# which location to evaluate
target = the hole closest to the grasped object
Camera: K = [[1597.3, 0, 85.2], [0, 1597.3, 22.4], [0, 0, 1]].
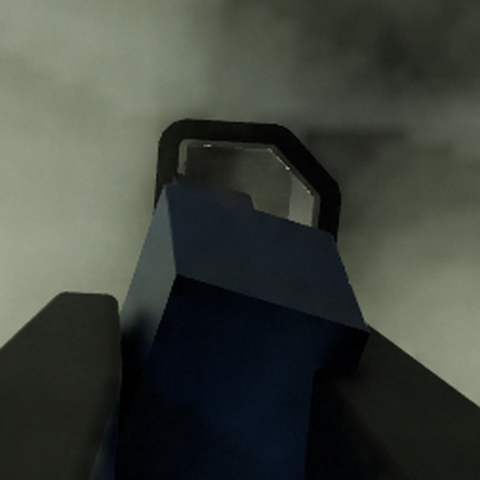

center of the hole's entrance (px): [240, 263]
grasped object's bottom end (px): [191, 286]
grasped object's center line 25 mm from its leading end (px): [215, 444]
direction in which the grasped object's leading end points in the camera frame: [0.00, -0.23, 0.97]
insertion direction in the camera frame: [0.01, -0.24, 0.97]
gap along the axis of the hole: 0.2 cm
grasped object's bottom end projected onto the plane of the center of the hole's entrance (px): [189, 274]
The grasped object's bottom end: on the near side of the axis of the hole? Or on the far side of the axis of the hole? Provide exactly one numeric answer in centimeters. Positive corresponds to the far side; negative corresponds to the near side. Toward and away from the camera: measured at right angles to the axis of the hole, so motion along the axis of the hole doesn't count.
0.0
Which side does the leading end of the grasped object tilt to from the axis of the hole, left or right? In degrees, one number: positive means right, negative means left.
0
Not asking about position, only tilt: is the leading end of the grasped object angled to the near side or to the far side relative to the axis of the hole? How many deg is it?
far side, 1°
